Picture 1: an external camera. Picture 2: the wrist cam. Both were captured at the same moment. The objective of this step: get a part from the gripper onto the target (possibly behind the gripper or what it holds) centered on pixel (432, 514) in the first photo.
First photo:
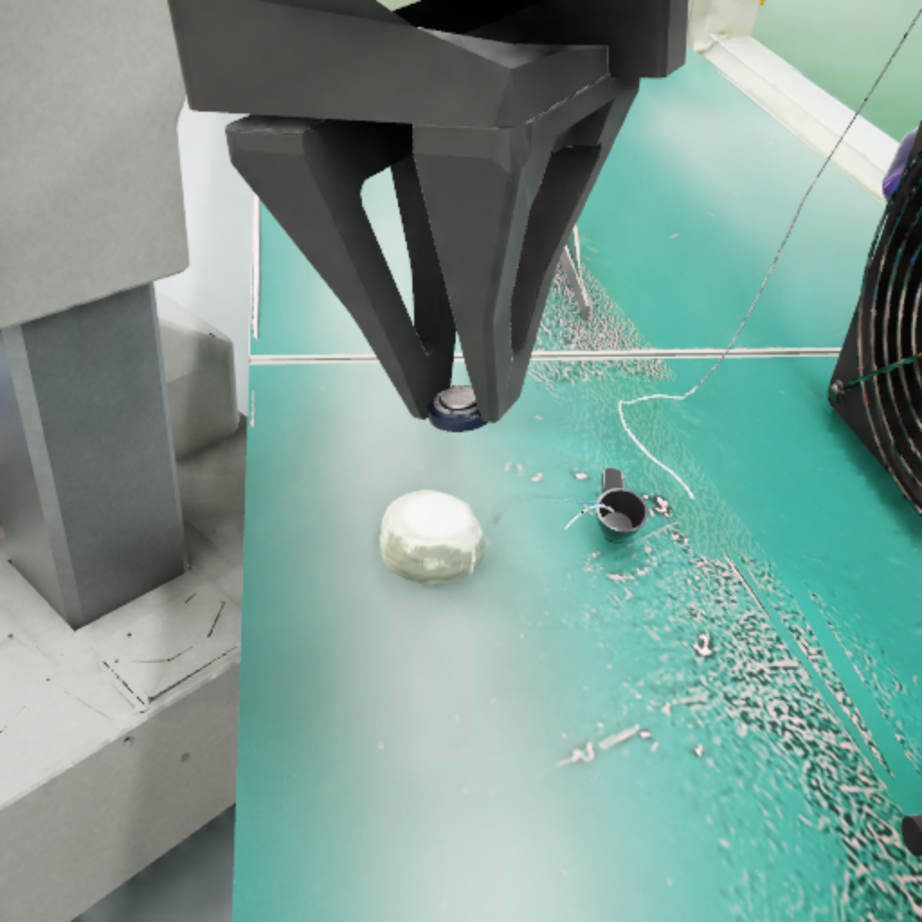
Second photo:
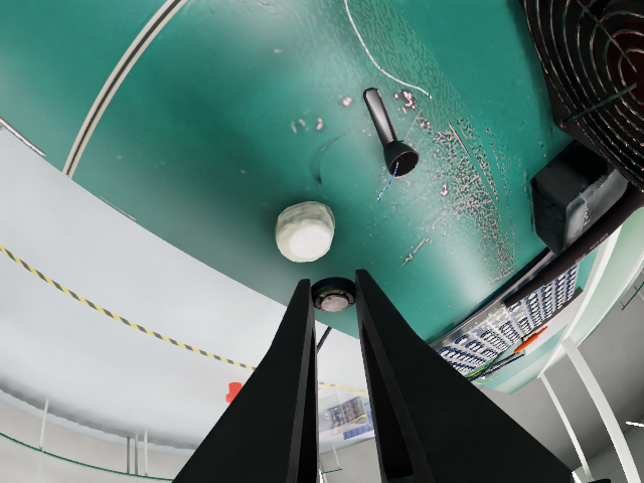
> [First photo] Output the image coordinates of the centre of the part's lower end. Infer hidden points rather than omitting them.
[461, 414]
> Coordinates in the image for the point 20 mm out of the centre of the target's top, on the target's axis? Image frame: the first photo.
[437, 450]
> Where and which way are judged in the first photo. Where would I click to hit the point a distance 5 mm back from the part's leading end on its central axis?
[459, 395]
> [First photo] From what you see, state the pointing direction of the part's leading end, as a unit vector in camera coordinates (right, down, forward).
[0.08, 0.82, 0.56]
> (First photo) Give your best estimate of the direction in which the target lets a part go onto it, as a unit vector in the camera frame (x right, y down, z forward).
[-0.07, 0.80, 0.60]
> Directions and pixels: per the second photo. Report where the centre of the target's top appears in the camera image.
[308, 244]
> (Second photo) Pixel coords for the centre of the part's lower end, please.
[333, 291]
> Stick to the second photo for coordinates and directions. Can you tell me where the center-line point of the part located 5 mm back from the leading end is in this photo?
[334, 304]
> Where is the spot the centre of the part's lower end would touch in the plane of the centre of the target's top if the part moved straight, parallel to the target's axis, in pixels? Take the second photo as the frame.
[315, 235]
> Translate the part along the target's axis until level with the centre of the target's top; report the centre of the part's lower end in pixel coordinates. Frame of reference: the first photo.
[452, 509]
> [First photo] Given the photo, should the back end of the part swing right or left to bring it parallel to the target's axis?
Right
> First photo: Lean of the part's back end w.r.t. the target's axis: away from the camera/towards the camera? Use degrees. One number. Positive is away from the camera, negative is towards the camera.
2
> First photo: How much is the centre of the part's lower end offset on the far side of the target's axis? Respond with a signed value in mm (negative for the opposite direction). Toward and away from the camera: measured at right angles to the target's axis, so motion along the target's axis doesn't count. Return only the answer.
2.5
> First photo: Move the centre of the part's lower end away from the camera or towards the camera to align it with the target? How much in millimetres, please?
2.5 mm towards
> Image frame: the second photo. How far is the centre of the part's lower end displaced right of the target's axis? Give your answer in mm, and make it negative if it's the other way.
4.0
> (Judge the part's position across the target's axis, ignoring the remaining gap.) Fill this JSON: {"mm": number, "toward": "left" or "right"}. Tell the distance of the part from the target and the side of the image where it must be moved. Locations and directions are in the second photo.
{"mm": 4.0, "toward": "left"}
